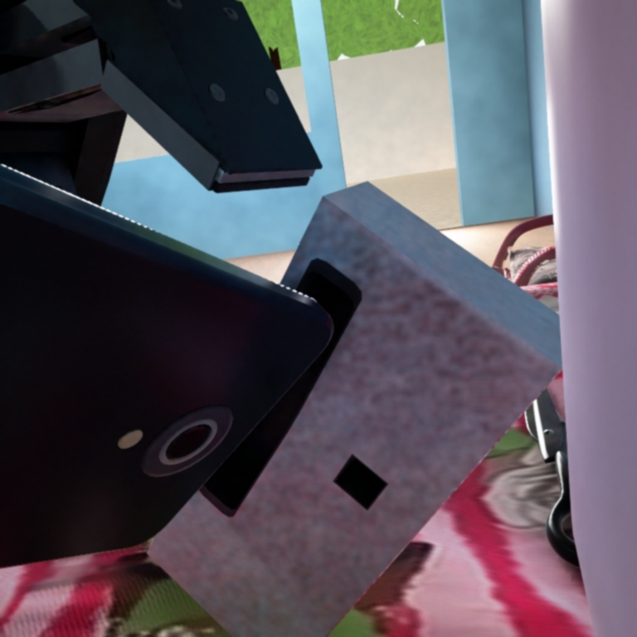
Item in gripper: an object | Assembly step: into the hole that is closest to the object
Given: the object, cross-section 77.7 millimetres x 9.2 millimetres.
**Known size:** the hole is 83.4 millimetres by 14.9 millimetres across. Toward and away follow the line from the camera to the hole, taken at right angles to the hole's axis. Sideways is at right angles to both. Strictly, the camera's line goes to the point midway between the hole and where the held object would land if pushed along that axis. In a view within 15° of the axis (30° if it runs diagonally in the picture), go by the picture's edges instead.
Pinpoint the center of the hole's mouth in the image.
(268, 405)
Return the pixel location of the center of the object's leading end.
(235, 430)
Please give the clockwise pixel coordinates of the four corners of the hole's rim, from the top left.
(310, 266), (360, 304), (235, 515), (199, 482)
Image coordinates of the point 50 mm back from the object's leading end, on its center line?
(70, 418)
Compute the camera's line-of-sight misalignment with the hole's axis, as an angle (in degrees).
44.0°
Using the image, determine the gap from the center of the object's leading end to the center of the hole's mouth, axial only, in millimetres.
14.7 mm
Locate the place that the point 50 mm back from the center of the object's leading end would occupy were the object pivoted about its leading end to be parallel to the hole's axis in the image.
(72, 553)
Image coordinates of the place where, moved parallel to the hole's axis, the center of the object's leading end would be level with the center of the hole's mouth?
(268, 404)
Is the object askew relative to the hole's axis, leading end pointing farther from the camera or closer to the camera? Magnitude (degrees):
Farther, 18.6°
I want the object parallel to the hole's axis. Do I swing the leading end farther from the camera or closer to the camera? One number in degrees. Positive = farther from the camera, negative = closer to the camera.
-18.6
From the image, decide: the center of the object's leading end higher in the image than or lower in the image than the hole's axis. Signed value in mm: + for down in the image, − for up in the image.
-0.2
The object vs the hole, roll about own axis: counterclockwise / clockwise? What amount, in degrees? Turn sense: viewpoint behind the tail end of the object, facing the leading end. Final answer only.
Clockwise, 2.6°
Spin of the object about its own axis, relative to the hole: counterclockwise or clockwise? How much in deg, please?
Clockwise, 2.6°
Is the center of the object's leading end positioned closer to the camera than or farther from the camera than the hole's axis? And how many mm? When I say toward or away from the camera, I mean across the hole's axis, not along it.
Closer, 0.3 mm
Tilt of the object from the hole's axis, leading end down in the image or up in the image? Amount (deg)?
Down, 23.2°
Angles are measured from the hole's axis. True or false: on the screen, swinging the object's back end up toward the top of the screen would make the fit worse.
True
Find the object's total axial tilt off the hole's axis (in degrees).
29.4°
